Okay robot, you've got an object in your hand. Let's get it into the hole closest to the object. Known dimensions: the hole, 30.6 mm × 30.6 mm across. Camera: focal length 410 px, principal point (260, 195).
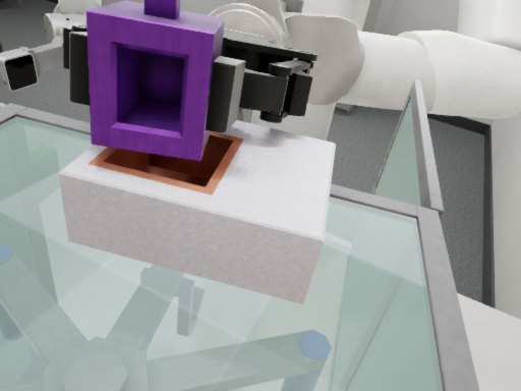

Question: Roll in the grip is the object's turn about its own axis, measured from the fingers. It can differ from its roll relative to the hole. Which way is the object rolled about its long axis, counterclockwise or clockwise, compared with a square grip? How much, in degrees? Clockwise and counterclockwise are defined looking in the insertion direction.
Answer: Counterclockwise, 7 degrees
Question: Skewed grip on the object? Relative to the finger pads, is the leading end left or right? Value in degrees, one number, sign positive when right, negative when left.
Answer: 0
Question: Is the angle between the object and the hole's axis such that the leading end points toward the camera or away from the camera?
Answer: Toward
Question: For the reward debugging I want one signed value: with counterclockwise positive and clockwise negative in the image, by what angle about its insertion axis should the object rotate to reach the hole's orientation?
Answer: -10°
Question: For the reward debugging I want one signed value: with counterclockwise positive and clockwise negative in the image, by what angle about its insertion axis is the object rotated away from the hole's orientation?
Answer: 10°
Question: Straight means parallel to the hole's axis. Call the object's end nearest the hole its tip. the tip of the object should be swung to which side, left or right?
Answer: right
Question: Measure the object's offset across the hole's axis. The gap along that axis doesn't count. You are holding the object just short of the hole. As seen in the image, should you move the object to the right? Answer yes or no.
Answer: Yes
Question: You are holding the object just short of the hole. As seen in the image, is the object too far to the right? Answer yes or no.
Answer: No
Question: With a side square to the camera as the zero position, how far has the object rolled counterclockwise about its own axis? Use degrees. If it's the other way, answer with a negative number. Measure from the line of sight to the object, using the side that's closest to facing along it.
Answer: -12
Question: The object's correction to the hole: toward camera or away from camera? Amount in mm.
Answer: Toward camera, 1.5 mm.
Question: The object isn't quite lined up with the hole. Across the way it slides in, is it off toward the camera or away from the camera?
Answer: away
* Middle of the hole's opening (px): (173, 150)
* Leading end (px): (158, 133)
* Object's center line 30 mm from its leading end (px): (163, 30)
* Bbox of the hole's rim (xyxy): [102, 120, 233, 187]
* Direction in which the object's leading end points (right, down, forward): [-0.17, 0.86, 0.49]
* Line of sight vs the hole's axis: 60 degrees
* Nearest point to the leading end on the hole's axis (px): (174, 136)
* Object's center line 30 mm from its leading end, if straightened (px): (160, 32)
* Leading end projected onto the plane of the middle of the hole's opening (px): (158, 147)
